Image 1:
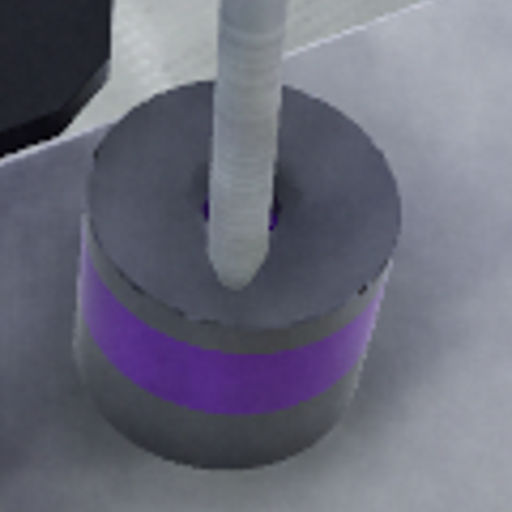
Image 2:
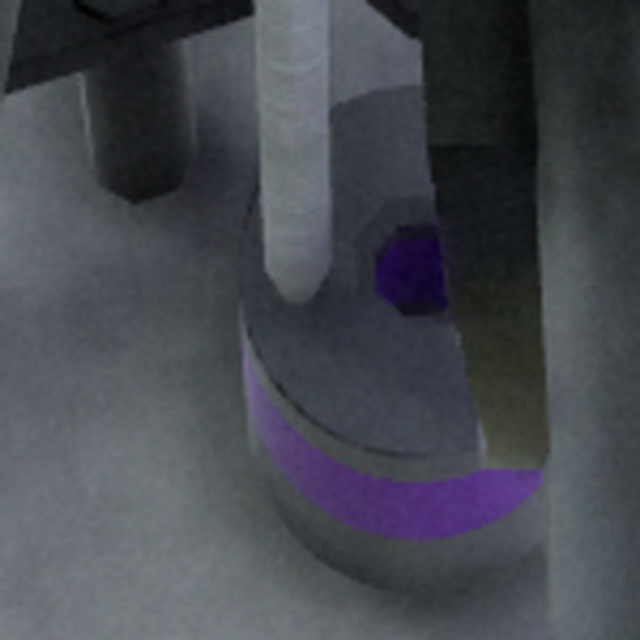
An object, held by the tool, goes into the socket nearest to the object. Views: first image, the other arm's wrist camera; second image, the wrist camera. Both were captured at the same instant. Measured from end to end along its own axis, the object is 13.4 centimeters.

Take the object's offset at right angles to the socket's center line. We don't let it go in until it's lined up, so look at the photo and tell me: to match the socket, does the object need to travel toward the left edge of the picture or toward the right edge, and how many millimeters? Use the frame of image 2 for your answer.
Toward the right edge, 9.3 mm
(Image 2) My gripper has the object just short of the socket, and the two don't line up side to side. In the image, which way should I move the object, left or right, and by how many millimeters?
Right, 9.3 mm
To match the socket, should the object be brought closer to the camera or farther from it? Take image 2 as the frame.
Farther
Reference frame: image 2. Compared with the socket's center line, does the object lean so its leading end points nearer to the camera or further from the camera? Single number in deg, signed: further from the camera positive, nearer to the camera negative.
-4
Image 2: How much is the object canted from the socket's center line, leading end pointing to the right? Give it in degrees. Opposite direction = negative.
0
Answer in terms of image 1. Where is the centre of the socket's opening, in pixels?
[243, 197]
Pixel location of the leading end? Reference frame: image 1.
[235, 278]
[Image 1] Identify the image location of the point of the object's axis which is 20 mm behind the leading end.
[245, 123]
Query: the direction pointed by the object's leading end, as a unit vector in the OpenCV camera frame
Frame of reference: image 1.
[0.04, 0.58, 0.81]
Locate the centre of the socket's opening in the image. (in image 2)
[419, 260]
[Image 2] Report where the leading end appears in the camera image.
[298, 287]
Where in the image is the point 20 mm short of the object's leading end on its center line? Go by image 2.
[294, 135]
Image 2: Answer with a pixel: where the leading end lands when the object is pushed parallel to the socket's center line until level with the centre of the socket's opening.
[299, 293]
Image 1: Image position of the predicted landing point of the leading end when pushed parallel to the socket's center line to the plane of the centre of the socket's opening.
[234, 283]
